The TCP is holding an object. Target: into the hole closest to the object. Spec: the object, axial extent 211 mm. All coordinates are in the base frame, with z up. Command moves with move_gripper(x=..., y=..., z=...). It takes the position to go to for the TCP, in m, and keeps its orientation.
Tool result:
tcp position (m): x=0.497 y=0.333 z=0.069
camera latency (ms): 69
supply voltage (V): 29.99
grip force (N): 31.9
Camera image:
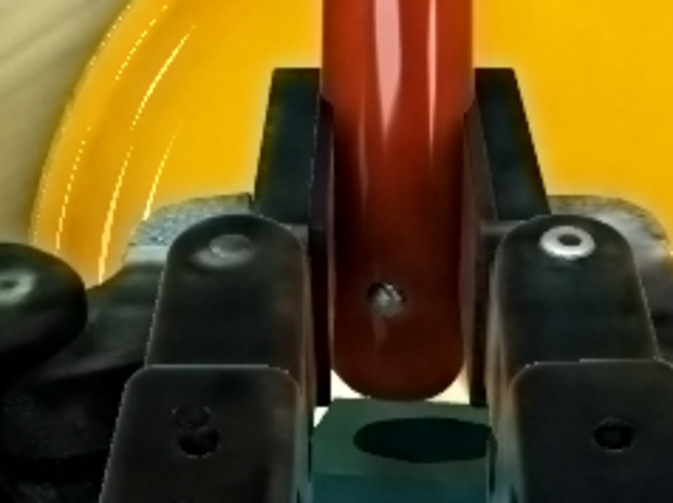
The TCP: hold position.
move_gripper(x=0.497, y=0.333, z=0.069)
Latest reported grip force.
31.9 N
